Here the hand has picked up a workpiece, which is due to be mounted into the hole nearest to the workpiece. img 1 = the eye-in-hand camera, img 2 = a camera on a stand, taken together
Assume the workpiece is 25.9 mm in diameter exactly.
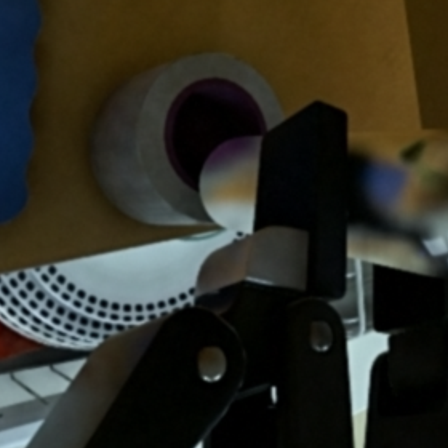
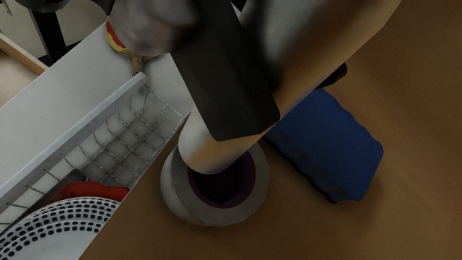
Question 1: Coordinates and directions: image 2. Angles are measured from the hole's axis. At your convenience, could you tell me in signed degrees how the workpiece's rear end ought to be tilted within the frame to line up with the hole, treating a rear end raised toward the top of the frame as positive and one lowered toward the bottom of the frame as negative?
-8.5°

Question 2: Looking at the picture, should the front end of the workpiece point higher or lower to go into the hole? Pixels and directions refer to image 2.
higher

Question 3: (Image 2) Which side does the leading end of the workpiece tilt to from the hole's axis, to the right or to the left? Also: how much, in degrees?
Left, 0.4°

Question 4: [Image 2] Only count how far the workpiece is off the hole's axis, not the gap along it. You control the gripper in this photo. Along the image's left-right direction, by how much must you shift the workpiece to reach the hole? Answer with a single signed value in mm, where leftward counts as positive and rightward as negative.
-11.7 mm

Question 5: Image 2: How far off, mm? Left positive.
11.7 mm

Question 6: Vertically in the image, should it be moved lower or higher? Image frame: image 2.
Lower

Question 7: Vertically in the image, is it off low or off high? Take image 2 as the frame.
High

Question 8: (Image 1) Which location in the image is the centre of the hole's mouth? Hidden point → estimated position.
[218, 136]

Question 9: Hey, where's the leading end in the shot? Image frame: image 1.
[241, 183]

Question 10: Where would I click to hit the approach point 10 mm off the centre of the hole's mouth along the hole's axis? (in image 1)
[237, 132]

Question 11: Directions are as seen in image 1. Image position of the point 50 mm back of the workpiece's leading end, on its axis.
[343, 192]

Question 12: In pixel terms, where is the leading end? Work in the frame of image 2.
[206, 147]

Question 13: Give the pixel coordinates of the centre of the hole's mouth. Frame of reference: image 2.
[223, 170]

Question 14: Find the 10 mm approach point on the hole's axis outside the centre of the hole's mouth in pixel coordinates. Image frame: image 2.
[230, 167]

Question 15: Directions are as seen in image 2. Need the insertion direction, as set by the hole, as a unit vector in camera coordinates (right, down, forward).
[-0.36, 0.30, 0.88]

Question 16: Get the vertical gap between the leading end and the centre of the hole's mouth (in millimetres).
10.1 mm

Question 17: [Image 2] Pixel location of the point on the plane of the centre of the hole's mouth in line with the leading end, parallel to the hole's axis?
[200, 152]

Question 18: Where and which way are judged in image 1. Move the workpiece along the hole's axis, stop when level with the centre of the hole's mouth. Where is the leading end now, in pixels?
[221, 184]
